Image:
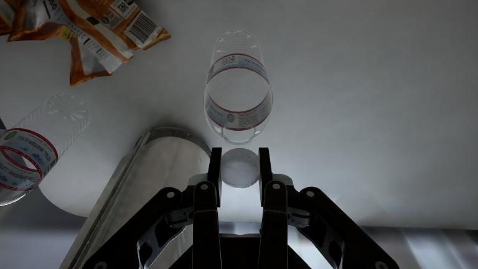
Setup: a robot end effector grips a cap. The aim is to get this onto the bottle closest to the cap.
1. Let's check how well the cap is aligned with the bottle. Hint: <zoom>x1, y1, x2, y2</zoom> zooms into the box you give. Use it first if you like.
<zoom>180, 110, 280, 210</zoom>
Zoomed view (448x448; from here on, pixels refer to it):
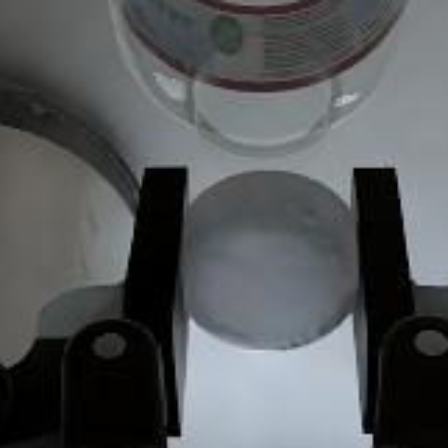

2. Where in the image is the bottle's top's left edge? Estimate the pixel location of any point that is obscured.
[193, 127]

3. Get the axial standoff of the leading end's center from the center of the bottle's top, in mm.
20.2 mm

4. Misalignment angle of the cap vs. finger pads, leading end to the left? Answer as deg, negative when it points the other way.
-1

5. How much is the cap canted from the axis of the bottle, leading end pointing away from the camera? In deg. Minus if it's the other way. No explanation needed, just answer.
0

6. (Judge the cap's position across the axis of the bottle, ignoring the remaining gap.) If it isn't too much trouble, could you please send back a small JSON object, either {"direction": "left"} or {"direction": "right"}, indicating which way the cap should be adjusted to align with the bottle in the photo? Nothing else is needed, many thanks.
{"direction": "left"}

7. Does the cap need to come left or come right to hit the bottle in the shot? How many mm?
Left, 1.6 mm

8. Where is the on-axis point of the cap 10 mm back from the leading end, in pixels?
[268, 284]

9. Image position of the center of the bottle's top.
[261, 128]

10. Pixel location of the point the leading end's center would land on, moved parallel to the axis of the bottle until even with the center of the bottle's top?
[270, 161]

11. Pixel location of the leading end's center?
[268, 240]

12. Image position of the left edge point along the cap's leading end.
[178, 238]

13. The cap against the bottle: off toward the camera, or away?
away

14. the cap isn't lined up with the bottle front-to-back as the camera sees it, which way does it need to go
forward, toward the camera

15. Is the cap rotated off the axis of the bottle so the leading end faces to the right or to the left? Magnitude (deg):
0 degrees
